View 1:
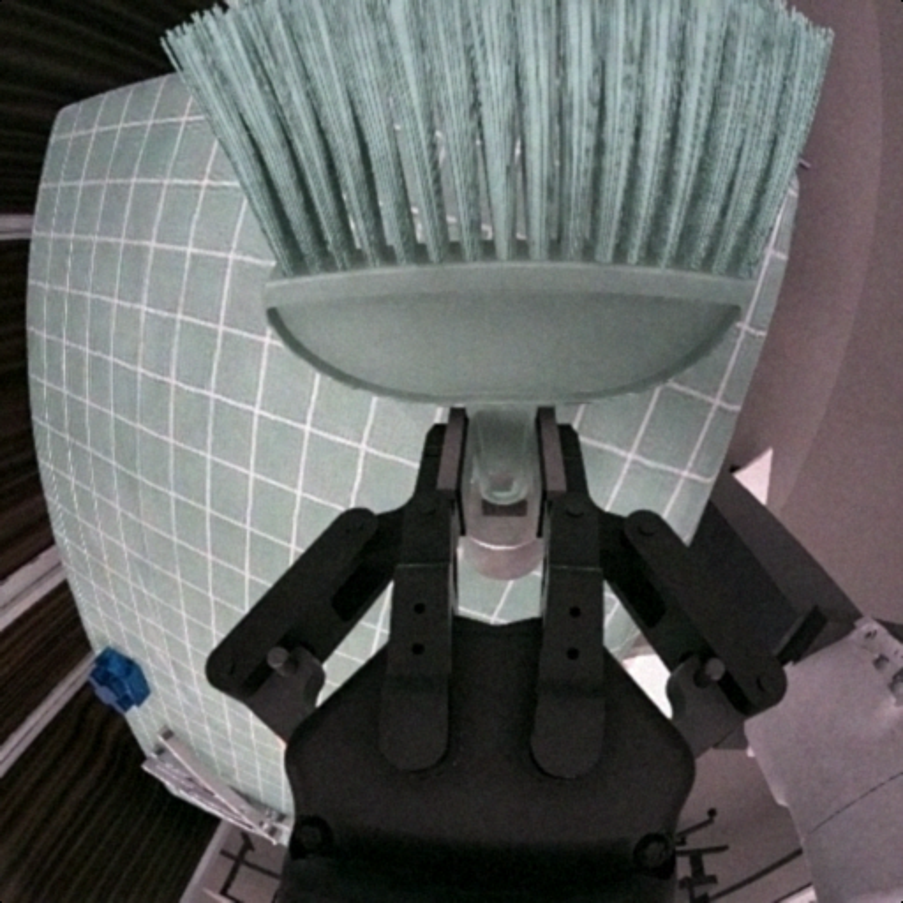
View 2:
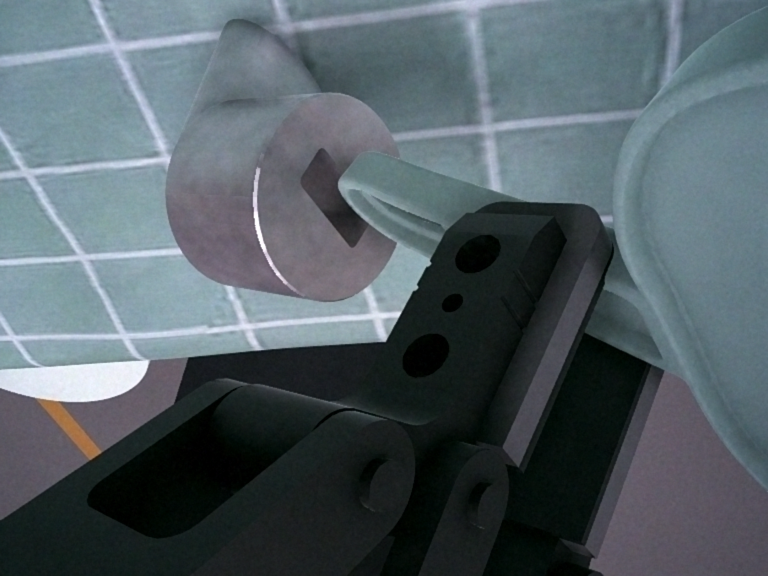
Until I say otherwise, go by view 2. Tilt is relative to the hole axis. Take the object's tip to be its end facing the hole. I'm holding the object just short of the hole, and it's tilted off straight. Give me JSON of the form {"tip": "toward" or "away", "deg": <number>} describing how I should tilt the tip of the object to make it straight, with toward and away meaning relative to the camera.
{"tip": "toward", "deg": 9}
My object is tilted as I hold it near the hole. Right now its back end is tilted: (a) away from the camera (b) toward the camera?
b
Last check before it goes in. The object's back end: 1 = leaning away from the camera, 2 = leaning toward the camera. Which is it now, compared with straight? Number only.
2
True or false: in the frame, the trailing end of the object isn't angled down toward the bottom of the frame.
False
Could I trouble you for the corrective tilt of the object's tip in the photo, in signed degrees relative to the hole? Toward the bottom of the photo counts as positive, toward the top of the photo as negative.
+12°
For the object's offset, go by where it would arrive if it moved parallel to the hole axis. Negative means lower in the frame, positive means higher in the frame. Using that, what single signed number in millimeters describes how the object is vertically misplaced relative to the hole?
+3.0 mm
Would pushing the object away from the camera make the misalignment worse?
Yes
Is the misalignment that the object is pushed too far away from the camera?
Yes
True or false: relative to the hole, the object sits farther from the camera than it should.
True
